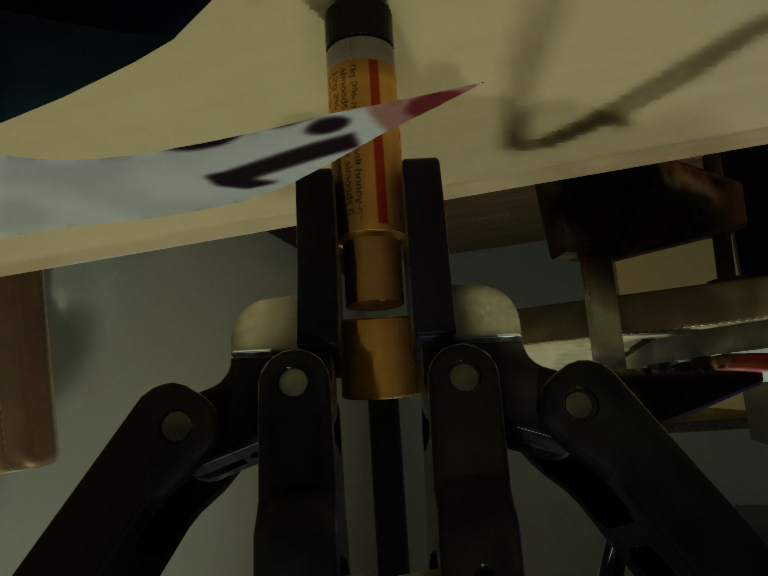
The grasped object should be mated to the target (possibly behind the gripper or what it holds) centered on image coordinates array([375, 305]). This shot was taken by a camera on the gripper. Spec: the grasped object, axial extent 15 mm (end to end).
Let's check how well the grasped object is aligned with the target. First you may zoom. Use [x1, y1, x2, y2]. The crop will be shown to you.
[290, 280, 450, 440]
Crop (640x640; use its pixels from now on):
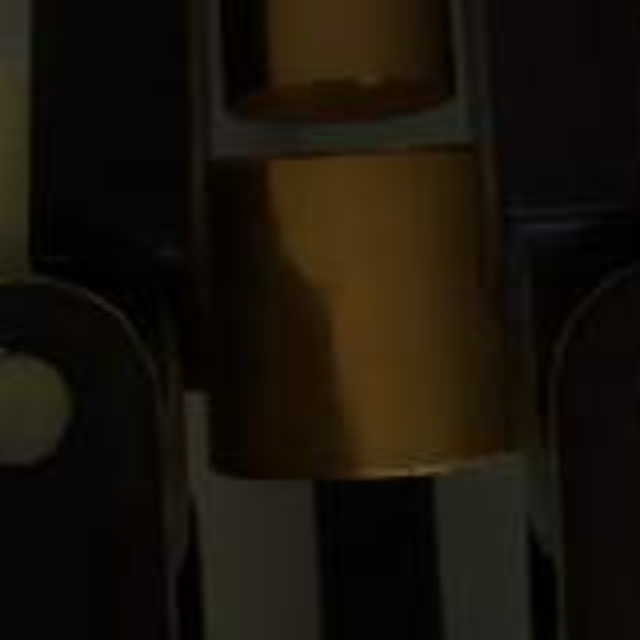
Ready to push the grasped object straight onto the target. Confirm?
Not yet. Swing the grasped object's back end 9° toward the camera, pivoting on its leading end. Then push it straight on.
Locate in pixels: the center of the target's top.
[340, 102]
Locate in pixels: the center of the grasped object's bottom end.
[346, 151]
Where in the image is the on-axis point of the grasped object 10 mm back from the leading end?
[358, 354]
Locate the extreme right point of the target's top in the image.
[457, 95]
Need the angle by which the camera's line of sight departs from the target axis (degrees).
79°
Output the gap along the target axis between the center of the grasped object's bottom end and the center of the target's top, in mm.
3 mm
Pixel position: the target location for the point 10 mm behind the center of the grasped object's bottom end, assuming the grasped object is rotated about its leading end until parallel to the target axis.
[358, 354]
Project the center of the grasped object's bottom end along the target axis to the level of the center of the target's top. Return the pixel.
[343, 101]
